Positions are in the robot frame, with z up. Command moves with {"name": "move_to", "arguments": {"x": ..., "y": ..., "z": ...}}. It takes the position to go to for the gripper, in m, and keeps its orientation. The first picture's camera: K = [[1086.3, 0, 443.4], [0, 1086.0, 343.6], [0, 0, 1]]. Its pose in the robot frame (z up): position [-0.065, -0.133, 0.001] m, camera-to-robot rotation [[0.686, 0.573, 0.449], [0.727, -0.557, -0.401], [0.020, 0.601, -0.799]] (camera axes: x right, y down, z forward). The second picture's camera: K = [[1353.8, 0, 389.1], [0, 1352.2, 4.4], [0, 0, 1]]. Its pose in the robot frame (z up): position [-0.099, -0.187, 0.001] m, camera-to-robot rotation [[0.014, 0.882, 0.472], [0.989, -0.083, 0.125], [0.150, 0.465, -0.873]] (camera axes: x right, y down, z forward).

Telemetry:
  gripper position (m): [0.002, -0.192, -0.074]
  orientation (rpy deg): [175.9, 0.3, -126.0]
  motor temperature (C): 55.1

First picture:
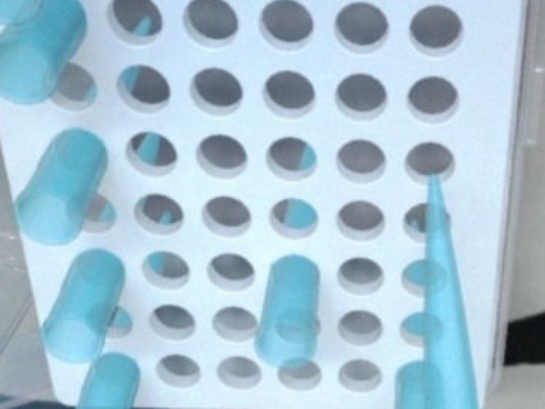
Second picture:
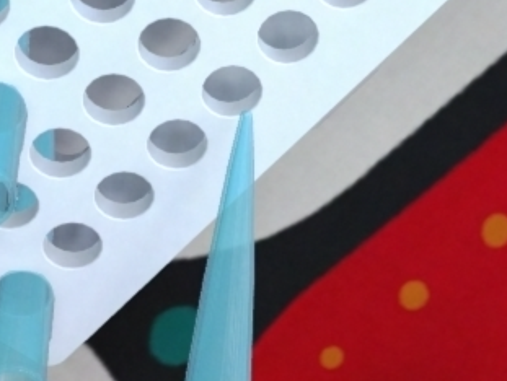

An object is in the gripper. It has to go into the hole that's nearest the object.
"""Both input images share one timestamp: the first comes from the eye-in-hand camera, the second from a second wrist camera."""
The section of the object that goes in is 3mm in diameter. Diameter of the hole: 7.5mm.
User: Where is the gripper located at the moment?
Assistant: [0.002, -0.192, -0.074]
